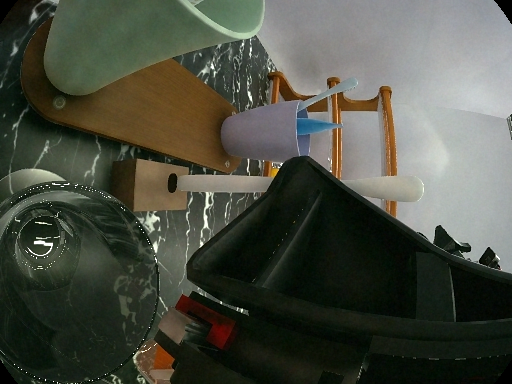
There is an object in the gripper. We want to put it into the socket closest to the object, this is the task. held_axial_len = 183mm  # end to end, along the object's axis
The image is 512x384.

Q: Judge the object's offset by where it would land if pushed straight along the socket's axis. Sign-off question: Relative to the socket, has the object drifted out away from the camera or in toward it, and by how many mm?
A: Out away from the camera, 6.7 mm
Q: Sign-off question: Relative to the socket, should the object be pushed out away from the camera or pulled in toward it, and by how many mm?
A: In toward the camera, 6.7 mm
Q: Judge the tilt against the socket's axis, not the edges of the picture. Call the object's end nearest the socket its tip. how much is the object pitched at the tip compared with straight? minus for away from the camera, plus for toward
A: -12°
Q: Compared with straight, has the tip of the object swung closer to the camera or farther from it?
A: farther
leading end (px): [178, 183]
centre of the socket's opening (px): [172, 183]
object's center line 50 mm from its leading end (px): [213, 183]
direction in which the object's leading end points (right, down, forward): [-0.80, -0.04, 0.60]
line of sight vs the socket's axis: 42 degrees
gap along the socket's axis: 0.3 mm
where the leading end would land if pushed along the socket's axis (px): [177, 182]
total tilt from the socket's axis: 12 degrees
